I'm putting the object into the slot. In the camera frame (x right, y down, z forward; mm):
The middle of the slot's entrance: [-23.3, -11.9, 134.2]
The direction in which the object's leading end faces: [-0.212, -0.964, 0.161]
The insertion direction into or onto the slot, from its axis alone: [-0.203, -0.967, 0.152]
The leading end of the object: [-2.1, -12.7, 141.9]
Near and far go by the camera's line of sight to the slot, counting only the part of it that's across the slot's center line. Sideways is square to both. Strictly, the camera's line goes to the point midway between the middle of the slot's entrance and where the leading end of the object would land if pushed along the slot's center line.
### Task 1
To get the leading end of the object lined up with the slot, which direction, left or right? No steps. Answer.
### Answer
Left
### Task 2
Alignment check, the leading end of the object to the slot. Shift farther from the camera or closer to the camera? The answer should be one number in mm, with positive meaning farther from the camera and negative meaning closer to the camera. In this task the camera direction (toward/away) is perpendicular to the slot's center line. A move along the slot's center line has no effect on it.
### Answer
-6.6
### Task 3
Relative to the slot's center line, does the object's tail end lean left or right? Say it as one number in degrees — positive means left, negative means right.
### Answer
0
